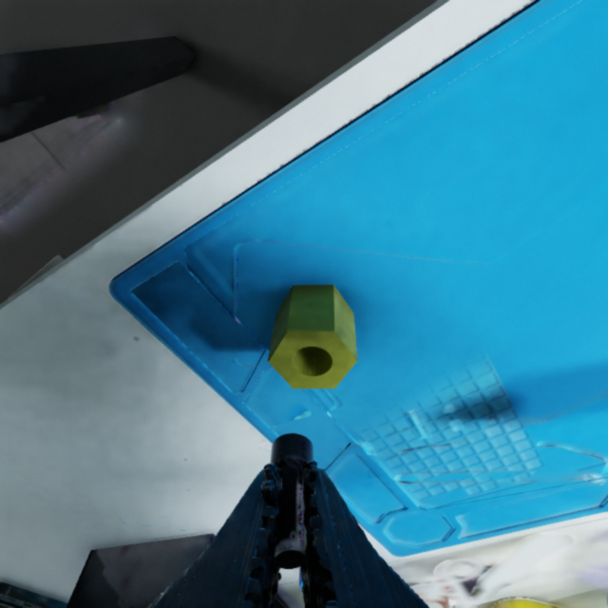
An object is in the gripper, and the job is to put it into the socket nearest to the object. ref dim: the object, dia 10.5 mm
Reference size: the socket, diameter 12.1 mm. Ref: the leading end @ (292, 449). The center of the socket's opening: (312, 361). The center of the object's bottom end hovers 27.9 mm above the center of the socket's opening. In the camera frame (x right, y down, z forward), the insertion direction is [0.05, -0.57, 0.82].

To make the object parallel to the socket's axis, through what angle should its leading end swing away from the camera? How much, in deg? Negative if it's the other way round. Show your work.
If it were straight, the object would be seen about 55° from end-on
It's seen about 45° from end-on
Its tail end leans 55 - 45 = 10° towards the camera, so its leading end points away from the camera
Final answer: -10
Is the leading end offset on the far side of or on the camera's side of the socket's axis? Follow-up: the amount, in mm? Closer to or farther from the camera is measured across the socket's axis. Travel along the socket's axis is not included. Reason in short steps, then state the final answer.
Leading end at (292, 449), socket at (312, 361)
Gap along the axis ≈ 27.9 mm
Pushed straight in, it lands at (298, 370)
Its miss has a component of 9.4 px away from the camera
Scale that way ≈ 2.4 px/mm
Offset = 9.4 / 2.4 = 3.9 mm
Final answer: Far side, 3.9 mm
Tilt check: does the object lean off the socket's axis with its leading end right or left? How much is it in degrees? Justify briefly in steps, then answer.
Leading end at (292, 449)
20 mm back along its center line: (291, 521)
If it were straight, that would be at (285, 531)
The difference has a component of 5.3 px right
At about 4.82 px/mm, that's 5.3 / 4.82 = 1.1 mm
Its tail end leans asin(1.1 / 20) = 3° that way, so its leading end points left
Final answer: Left, 3°
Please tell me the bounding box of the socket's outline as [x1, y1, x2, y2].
[292, 346, 332, 376]
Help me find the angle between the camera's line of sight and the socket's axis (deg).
43°
